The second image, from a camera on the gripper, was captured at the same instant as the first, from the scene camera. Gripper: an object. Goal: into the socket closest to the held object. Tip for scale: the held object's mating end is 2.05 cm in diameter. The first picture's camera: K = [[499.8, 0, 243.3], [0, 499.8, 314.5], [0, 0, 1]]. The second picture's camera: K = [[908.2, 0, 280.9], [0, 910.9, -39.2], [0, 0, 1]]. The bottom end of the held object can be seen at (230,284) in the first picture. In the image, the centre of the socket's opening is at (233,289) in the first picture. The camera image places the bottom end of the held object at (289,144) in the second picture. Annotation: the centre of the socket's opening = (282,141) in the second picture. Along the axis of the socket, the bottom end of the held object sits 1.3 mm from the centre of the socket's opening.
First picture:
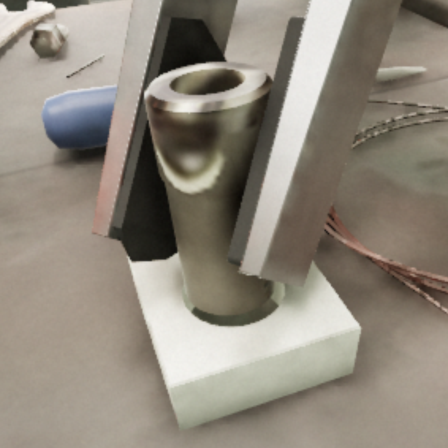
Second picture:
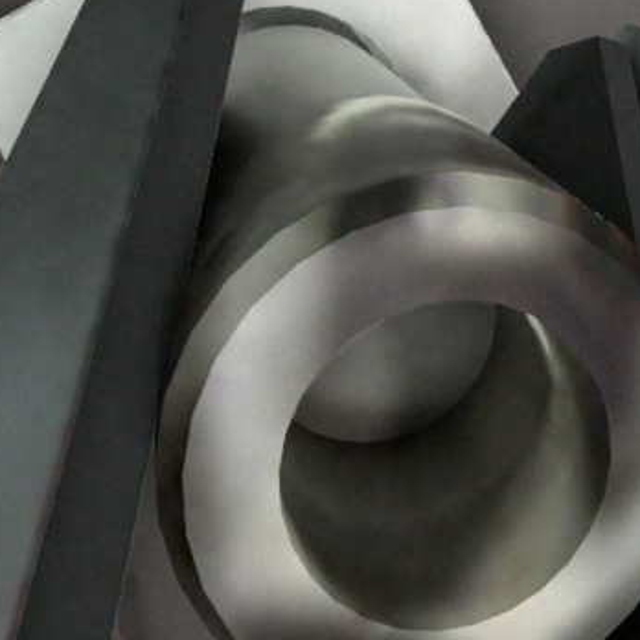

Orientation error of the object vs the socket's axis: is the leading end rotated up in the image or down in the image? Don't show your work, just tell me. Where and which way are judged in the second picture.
up
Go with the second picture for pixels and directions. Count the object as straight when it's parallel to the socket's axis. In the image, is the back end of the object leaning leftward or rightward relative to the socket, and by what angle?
Rightward, 3°
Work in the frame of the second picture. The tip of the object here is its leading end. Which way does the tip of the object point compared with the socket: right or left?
Left
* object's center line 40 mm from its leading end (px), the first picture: (207,105)
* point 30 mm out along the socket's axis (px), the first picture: (224,171)
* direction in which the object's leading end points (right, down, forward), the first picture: [0.08, 0.73, 0.68]
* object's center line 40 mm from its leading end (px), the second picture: (427,402)
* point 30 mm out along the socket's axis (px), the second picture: (330,258)
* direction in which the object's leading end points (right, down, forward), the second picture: [-0.14, -0.07, 0.99]
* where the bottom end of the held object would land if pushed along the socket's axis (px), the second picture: (287,141)
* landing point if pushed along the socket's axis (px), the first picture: (231,288)
